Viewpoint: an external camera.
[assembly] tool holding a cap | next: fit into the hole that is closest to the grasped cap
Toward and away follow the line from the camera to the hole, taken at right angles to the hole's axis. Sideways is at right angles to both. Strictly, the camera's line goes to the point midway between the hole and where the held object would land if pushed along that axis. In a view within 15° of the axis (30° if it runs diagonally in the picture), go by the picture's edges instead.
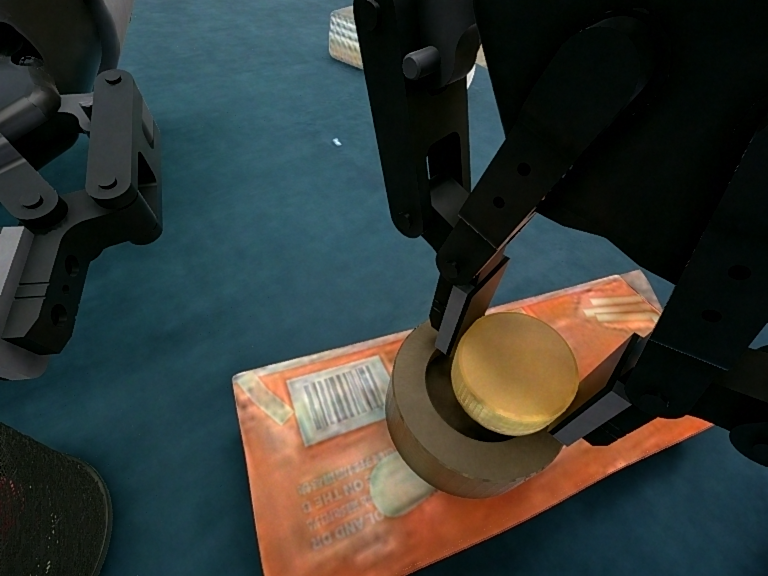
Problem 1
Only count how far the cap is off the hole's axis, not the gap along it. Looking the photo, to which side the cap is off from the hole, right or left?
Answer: Right
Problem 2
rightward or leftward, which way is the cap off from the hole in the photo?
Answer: rightward
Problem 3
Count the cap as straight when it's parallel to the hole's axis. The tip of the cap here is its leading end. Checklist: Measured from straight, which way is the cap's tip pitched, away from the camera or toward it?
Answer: The tip is pitched 9° away from the camera.
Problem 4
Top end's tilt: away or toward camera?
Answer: toward
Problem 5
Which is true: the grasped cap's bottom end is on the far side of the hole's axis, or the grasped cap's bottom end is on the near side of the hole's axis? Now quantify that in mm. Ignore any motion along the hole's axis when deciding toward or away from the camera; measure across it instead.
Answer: 6 mm to the far side
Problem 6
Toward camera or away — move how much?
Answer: 6 mm toward the camera.
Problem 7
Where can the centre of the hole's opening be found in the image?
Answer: (480, 384)
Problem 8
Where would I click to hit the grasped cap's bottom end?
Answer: (505, 379)
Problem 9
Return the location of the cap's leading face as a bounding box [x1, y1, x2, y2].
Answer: [451, 331, 561, 435]
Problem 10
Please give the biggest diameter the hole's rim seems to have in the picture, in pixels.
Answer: 120
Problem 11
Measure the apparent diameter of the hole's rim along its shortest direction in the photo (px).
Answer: 96
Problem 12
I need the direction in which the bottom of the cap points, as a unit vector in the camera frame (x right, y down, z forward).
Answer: [0.03, 0.56, 0.83]
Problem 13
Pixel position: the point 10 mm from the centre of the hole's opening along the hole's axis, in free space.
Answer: (489, 371)
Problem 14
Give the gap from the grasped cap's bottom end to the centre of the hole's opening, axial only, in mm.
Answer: 3
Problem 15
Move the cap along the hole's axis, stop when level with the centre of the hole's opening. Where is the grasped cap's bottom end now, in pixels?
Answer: (502, 383)
